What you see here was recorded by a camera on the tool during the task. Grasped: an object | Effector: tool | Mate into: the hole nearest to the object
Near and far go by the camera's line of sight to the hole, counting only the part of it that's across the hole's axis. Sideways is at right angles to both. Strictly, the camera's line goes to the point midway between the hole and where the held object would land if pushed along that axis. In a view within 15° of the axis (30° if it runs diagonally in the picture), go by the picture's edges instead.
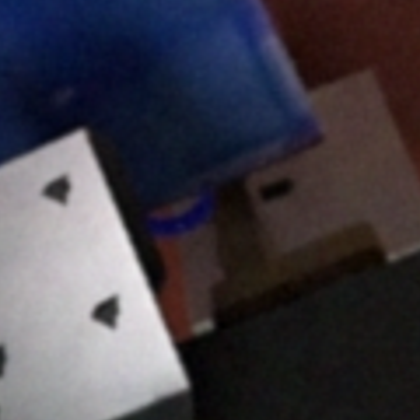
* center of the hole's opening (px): [245, 201]
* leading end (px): [186, 228]
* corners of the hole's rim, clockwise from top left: [202, 209], [285, 178], [289, 193], [205, 224]
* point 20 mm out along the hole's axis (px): [217, 153]
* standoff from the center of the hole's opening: 17 mm
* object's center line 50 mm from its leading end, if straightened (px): [91, 88]
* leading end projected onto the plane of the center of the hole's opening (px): [213, 267]
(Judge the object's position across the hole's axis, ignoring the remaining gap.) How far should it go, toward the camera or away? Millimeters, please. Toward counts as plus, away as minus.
-10 mm
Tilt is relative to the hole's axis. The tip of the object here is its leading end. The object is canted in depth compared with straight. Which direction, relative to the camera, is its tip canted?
Toward the camera
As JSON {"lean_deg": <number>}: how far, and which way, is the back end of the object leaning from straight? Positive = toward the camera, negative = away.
{"lean_deg": -1.6}
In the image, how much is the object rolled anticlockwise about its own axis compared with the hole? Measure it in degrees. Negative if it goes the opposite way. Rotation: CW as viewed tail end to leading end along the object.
1.4
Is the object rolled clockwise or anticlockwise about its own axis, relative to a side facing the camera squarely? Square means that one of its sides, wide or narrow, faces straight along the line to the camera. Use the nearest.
clockwise
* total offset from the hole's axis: 18 mm
